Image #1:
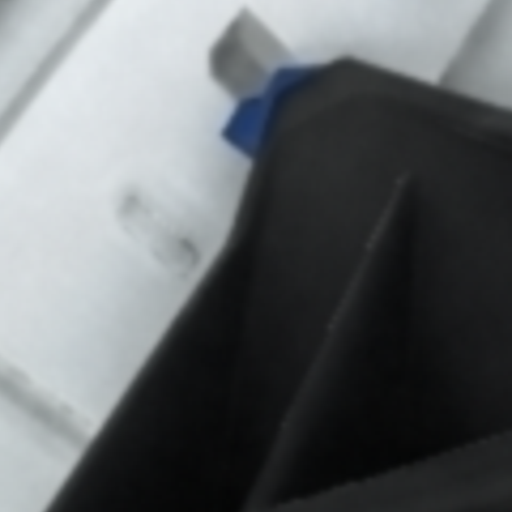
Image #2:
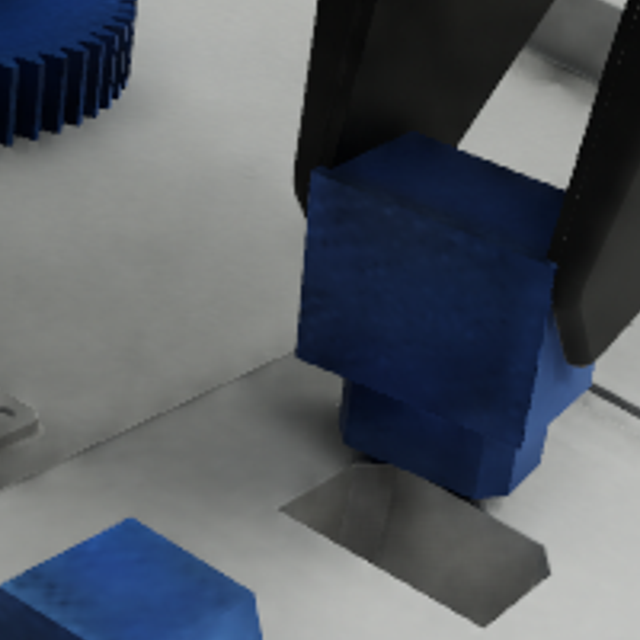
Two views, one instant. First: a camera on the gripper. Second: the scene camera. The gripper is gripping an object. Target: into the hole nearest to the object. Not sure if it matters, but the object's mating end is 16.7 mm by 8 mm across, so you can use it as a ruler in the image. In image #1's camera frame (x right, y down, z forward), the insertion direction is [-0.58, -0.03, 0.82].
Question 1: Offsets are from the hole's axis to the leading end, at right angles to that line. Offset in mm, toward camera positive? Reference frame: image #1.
0.6 mm
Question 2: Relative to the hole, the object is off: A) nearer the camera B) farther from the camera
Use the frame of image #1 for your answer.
A
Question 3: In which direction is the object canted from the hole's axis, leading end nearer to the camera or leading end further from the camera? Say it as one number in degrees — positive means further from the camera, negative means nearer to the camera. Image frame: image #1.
-4
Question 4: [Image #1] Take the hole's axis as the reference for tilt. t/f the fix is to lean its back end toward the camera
true
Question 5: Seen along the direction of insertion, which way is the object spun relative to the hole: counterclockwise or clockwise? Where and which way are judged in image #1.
It's spun counterclockwise.
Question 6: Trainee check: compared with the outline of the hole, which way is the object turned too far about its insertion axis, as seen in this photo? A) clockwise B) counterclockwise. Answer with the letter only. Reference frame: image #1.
B
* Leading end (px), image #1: [272, 144]
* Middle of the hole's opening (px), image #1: [269, 79]
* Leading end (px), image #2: [434, 450]
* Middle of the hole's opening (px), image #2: [426, 534]
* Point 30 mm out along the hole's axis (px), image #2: [502, 222]
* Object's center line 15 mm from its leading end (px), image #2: [455, 306]
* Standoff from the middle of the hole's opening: 1.6 mm
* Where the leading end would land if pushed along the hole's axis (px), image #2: [430, 465]
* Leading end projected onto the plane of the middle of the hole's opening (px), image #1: [266, 144]
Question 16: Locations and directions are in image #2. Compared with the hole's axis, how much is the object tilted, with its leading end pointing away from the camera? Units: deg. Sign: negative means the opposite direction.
1
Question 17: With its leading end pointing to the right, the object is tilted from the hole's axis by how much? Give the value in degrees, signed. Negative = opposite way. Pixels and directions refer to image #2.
4
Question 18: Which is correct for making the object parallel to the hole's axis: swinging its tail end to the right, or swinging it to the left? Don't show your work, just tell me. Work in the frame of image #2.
Right
